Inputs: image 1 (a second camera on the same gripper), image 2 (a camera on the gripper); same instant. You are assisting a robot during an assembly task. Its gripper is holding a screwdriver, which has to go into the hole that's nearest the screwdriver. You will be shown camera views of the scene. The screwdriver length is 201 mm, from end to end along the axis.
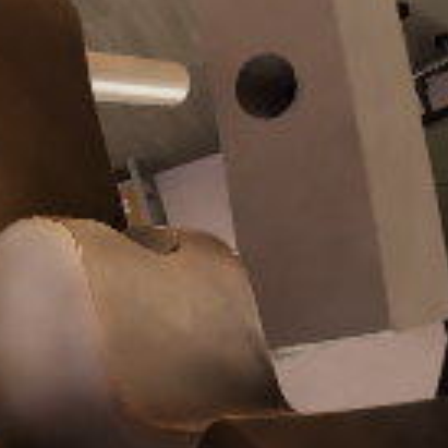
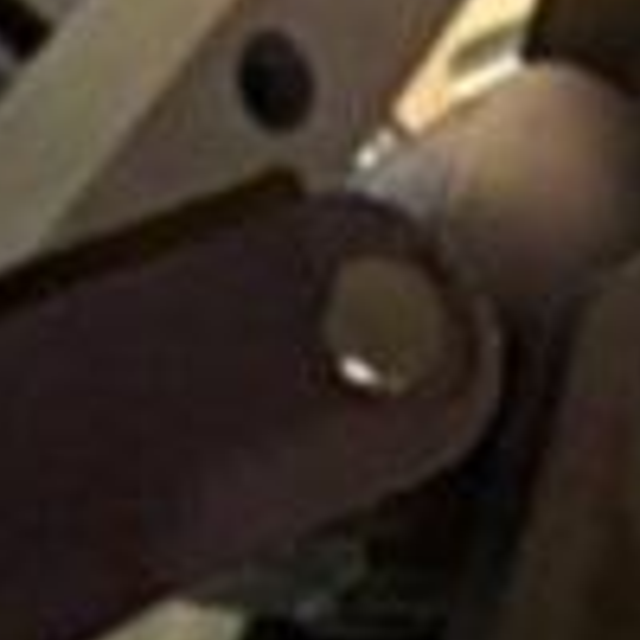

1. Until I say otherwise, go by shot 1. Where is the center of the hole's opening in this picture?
(265, 86)

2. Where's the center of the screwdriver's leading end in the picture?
(176, 84)

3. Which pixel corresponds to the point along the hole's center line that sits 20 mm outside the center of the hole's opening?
(178, 64)

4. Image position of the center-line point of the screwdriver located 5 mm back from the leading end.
(140, 81)

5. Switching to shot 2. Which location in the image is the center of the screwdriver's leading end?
(469, 74)

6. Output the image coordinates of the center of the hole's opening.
(275, 81)

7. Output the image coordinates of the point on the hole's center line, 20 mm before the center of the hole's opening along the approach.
(457, 47)

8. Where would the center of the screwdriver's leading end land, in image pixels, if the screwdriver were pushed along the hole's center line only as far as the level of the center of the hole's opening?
(264, 110)

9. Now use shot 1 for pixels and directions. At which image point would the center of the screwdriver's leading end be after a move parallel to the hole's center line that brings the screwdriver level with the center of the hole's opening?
(274, 105)

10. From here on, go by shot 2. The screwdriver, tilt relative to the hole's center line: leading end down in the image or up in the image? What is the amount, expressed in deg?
Can't tell exactly from this view: probably between 5° up and 32° down. A closer look or another angle would help.

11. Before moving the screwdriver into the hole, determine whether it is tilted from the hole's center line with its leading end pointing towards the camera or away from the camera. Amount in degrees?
Unclear from this view: somewhere between 22° towards and 16° away. I'd look again from closer, or from another side.

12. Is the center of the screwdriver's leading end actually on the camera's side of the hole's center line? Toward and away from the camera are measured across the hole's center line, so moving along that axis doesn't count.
Yes

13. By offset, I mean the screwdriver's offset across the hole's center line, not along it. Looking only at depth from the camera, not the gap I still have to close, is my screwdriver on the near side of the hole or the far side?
It's on the near side.

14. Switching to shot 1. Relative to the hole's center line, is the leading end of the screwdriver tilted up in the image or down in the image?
Up

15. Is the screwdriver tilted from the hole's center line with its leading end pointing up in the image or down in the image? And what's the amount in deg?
Up, 5°
